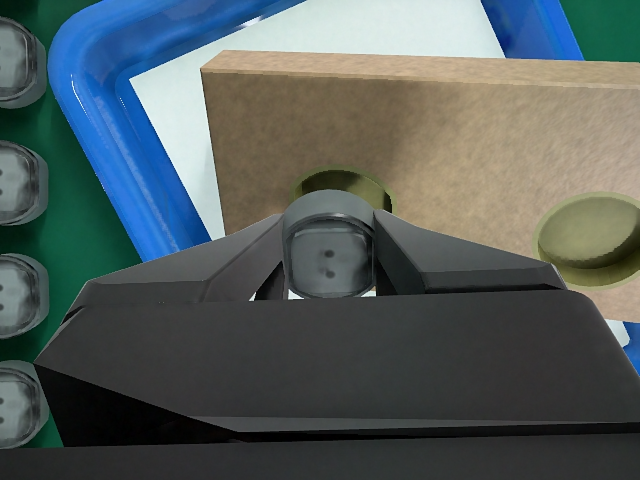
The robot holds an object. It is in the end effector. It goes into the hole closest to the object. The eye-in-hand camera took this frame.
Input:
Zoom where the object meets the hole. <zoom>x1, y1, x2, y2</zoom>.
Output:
<zoom>240, 130, 490, 380</zoom>
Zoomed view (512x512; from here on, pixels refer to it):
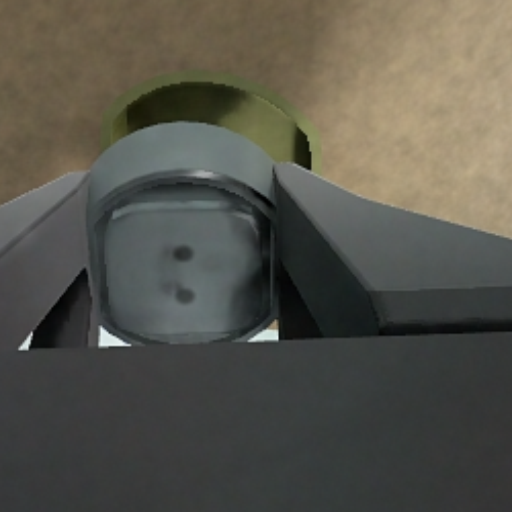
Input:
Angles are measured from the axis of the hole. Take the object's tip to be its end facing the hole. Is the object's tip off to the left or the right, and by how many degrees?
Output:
The left, 12°
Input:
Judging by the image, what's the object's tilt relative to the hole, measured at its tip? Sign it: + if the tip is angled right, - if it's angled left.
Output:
-12°
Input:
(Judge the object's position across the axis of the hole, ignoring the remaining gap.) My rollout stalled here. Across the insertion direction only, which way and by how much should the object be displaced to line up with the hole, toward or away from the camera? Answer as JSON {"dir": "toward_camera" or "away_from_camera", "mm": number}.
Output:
{"dir": "away_from_camera", "mm": 4.7}
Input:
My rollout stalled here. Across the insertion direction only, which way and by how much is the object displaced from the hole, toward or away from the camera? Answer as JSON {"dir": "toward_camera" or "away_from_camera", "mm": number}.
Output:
{"dir": "toward_camera", "mm": 4.7}
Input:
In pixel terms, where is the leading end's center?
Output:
x=184, y=211
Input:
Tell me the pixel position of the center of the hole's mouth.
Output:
x=209, y=184
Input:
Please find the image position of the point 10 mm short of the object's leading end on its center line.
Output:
x=184, y=256
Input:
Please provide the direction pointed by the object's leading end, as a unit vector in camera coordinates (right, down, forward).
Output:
[0.02, -0.56, 0.83]
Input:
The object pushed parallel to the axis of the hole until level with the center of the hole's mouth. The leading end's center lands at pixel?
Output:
x=209, y=153
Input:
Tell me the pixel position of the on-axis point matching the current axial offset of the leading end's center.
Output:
x=185, y=243
